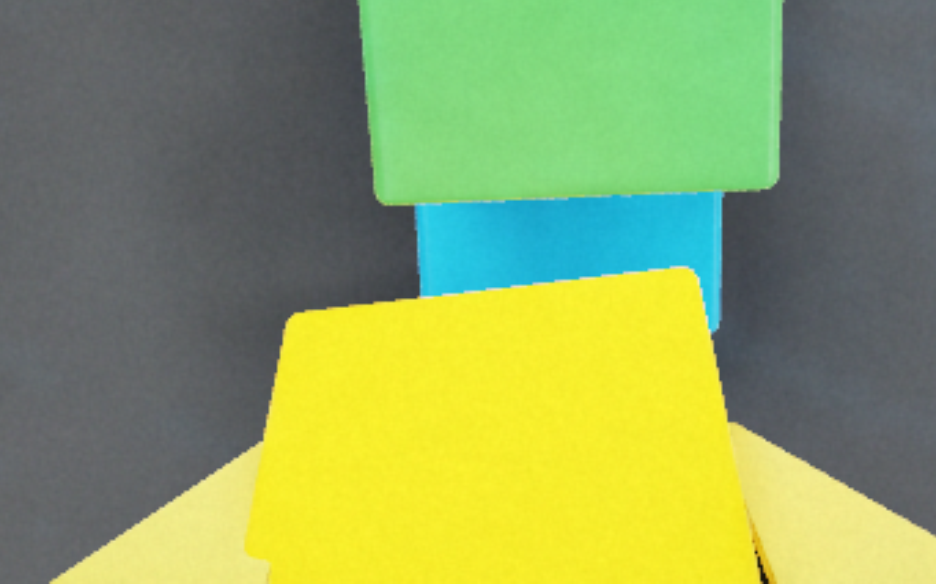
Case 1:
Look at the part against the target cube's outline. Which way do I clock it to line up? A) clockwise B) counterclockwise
A
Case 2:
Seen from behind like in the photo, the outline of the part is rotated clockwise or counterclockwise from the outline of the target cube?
counterclockwise
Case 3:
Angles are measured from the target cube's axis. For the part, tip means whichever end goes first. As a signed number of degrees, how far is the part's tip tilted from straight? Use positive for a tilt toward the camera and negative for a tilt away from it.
+3°
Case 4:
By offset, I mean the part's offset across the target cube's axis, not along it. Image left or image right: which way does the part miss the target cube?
Image left
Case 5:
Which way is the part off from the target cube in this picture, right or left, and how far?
Left, 6 mm
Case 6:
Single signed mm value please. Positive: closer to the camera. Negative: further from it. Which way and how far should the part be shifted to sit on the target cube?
-1
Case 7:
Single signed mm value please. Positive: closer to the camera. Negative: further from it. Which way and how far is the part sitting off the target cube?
1
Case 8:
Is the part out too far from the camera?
No
